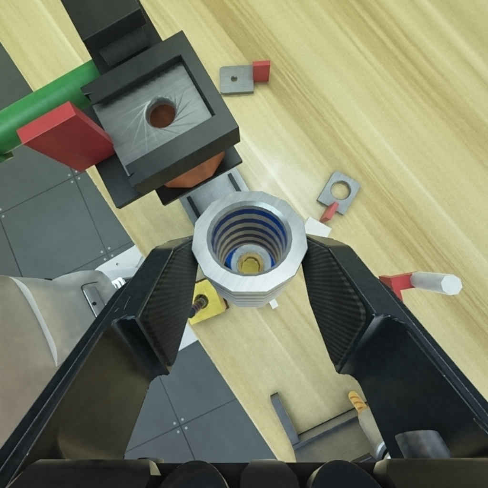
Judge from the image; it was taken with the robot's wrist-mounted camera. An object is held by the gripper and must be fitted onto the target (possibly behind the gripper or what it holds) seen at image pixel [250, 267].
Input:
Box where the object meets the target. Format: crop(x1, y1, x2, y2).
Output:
crop(170, 210, 310, 350)
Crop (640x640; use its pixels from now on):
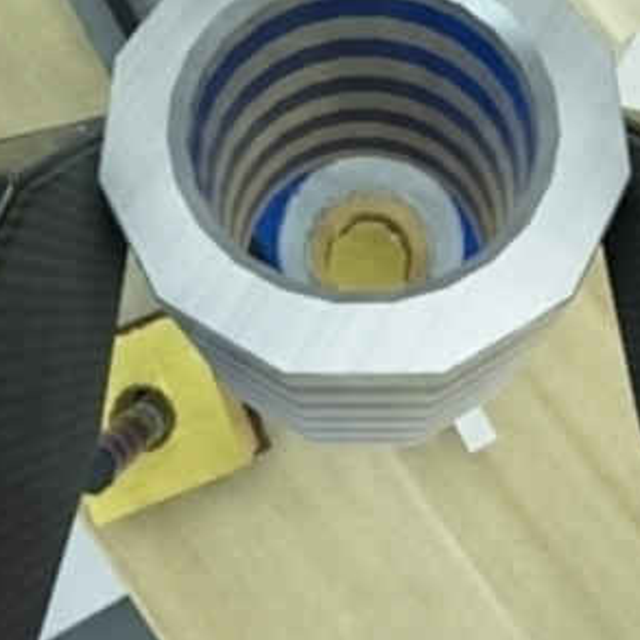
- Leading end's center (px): (363, 267)
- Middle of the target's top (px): (367, 264)
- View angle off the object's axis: 18 deg
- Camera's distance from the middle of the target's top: 12.7 cm
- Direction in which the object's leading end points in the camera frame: [0.03, 0.43, 0.90]
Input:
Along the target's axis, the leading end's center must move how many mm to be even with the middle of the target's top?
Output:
Can't tell exactly from nearly end-on: roughly 2 to 15 mm. A look from the side would help.
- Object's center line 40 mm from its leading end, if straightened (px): (357, 298)
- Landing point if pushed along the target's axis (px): (364, 262)
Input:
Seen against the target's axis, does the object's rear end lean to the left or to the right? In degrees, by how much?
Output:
Right, 1 deg
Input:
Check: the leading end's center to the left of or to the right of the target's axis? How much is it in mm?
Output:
0 mm
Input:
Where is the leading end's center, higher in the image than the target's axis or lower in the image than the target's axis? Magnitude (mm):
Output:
0 mm
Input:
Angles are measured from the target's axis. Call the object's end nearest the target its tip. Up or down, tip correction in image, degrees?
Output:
Up 22°
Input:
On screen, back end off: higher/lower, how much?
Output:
Higher, 22°
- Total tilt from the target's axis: 22 deg
